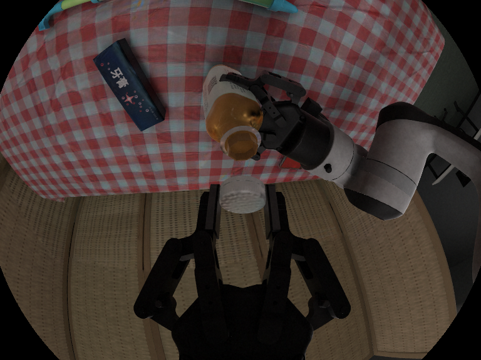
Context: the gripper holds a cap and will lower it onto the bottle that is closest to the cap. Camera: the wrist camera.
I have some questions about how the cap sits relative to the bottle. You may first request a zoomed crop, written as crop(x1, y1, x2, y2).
crop(190, 100, 310, 220)
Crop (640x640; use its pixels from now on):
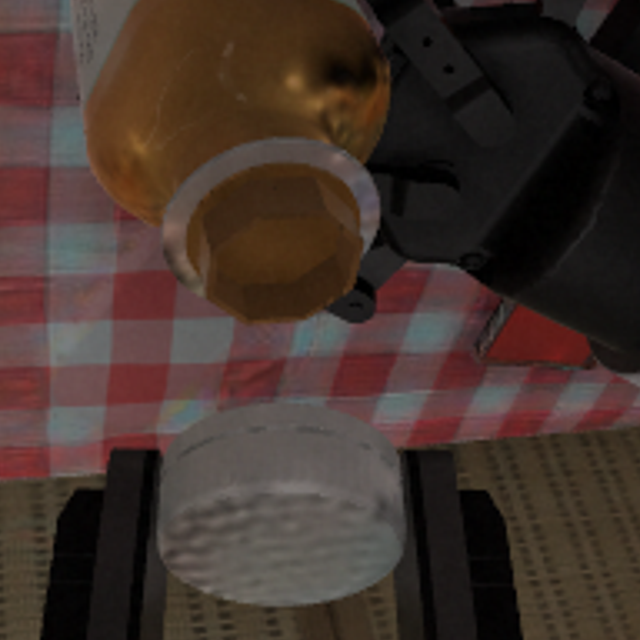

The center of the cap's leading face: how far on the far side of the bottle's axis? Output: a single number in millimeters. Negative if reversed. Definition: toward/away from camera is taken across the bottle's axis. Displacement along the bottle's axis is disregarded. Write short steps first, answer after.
Leading end at x=280, y=475, bottle at x=284, y=271
Gap along the axis ≈ 44.7 mm
Pushed straight on, it lands at x=230, y=265
Its miss has a component of 19.6 px toward the camera
Scale that way ≈ 3.89 px/mm
Offset = 19.6 / 3.89 = 5.0 mm
Answer: -5.0

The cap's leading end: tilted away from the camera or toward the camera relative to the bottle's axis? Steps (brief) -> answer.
Leading end at x=280, y=475
10 mm back along its center line: x=281, y=534
If it were straight, that would be at x=294, y=534
The difference has a component of 1.7 px toward the camera
At about 3.31 px/mm, that's 1.7 / 3.31 = 0.5 mm
Its rear end leans asin(0.5 / 10) = 3° that way, so its leading end points away from the camera
Answer: away

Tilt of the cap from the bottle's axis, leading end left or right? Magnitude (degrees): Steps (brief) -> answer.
Leading end at x=280, y=475
10 mm back along its center line: x=281, y=534
If it were straight, that would be at x=294, y=534
The difference has a component of 13.3 px left
At about 7.03 px/mm, that's 13.3 / 7.03 = 1.9 mm
Its rear end leans asin(1.9 / 10) = 11° that way, so its leading end points right
Answer: right, 11°
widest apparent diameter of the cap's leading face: 240 px
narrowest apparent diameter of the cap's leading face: 134 px
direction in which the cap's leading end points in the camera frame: [0.00, -0.80, 0.59]
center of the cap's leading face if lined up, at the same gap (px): x=343, y=477
